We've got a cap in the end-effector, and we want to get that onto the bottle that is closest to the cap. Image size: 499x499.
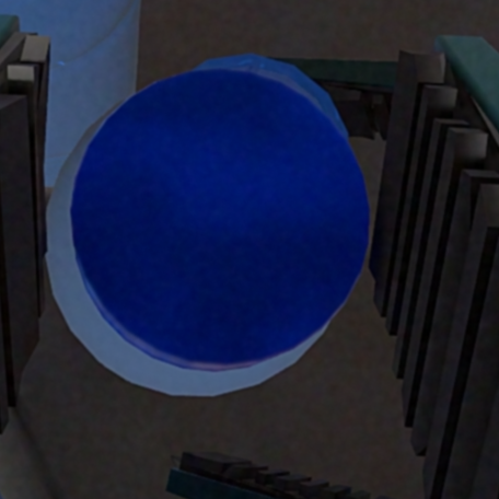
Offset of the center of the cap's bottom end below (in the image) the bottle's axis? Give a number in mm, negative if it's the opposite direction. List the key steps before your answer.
Bottom at (210, 230), bottle at (250, 148)
Gap along the axis ≈ 5.5 mm
Pushed straight on, it lands at (205, 238)
Its miss has a component of 90.2 px down in the image
Scale that way ≈ 8.46 px/mm
Offset = 90.2 / 8.46 = 10.7 mm
Answer: 10.7
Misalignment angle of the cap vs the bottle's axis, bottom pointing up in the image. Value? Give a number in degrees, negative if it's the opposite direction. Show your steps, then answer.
Bottom at (210, 230)
10 mm back along its center line: (219, 213)
If it were straight, that would be at (221, 212)
The difference has a component of 0.2 px down in the image
At about 10.28 px/mm, that's 0.2 / 10.28 = 0.0 mm
Its tail end leans asin(0.0 / 10) = 0° that way
Answer: 0
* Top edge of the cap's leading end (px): (209, 101)
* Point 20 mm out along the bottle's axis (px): (282, 93)
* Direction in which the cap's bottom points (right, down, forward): [-0.05, 0.29, 0.96]
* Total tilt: 1°
